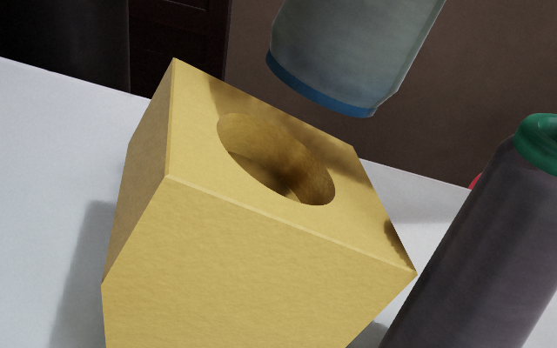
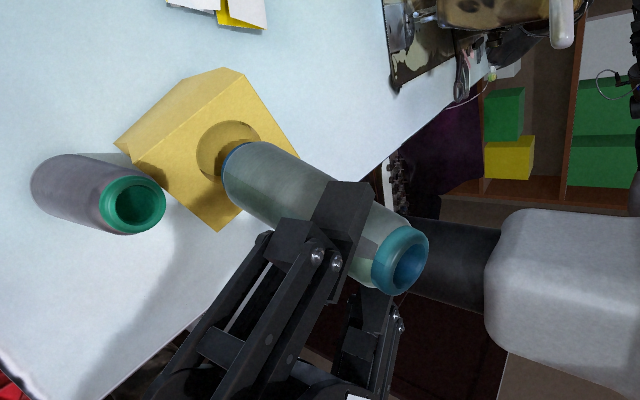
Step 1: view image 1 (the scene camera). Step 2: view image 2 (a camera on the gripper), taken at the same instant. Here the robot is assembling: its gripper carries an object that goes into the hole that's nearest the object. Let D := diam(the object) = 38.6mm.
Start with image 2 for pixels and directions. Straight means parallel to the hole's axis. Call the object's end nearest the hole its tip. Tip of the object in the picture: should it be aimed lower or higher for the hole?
higher

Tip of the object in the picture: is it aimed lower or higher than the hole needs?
lower

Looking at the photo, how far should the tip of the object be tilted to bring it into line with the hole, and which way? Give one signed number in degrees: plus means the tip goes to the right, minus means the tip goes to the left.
6.1°

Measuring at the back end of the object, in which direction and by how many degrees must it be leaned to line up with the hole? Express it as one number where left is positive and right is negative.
+6.1°

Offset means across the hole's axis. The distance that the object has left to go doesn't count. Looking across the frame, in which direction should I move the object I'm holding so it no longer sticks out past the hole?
To the left.

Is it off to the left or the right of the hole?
right

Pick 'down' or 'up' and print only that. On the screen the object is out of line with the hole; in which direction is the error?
down

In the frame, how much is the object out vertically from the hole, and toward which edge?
3 mm, toward the bottom edge
